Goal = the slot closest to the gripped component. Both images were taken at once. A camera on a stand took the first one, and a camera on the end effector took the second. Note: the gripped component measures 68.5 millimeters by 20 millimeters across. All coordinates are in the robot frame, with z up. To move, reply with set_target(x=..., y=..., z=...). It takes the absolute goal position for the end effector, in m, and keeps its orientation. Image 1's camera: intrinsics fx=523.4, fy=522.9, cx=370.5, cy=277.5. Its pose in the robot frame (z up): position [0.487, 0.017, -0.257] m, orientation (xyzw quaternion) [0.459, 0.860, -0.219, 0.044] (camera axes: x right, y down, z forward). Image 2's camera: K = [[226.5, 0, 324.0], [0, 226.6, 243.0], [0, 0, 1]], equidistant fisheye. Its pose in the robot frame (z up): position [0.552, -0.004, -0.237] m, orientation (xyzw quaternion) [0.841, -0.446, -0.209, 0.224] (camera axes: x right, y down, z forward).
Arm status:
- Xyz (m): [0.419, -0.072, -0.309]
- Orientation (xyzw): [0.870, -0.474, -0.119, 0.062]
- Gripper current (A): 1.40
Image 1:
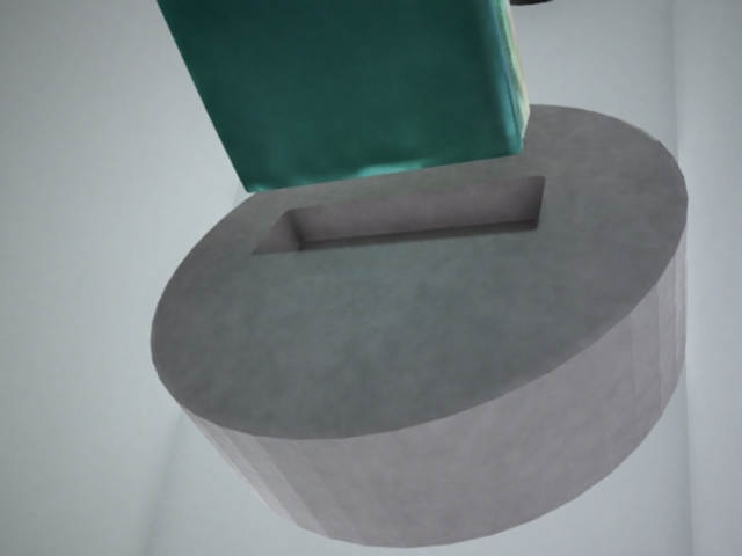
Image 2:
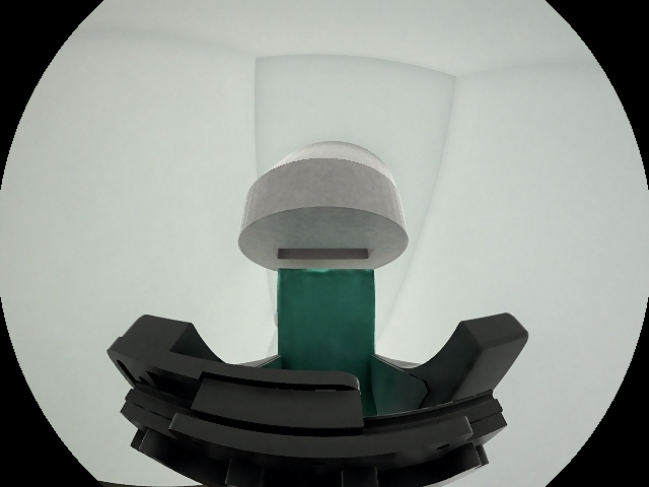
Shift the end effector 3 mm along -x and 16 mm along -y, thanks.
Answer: set_target(x=0.416, y=-0.088, z=-0.309)
